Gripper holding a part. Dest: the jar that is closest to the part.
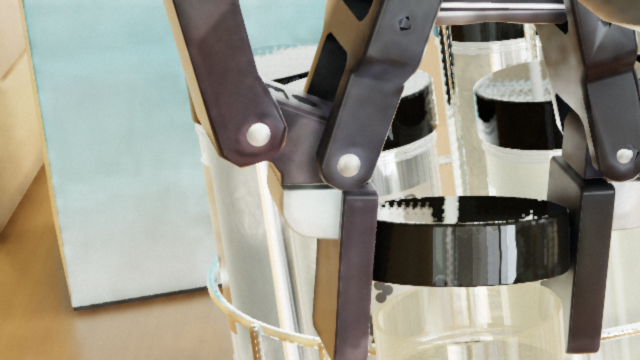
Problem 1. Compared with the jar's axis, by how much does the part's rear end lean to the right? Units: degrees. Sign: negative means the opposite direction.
4
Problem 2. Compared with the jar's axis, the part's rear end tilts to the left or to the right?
right
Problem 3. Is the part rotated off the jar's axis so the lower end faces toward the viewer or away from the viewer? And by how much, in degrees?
toward, 10°
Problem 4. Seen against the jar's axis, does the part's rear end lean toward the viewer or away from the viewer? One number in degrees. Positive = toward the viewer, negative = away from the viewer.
-10
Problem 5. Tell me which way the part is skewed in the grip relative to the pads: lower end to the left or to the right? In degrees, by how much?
right, 2°
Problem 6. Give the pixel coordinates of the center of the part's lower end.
(461, 269)
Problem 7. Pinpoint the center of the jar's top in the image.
(466, 310)
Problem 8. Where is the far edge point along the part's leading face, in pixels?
(458, 252)
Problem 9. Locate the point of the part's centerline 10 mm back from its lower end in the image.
(460, 221)
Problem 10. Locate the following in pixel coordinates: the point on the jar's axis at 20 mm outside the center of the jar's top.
(458, 219)
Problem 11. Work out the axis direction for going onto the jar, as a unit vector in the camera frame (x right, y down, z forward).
[0.11, 0.95, 0.28]
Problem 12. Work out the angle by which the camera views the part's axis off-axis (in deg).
81°
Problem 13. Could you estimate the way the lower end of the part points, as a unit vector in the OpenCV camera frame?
[0.02, 0.99, 0.12]
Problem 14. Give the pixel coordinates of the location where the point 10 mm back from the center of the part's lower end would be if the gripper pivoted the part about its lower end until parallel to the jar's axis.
(456, 223)
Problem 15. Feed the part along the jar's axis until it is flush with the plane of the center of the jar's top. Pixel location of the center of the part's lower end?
(465, 310)
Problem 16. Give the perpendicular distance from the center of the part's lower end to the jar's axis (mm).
0.4 mm
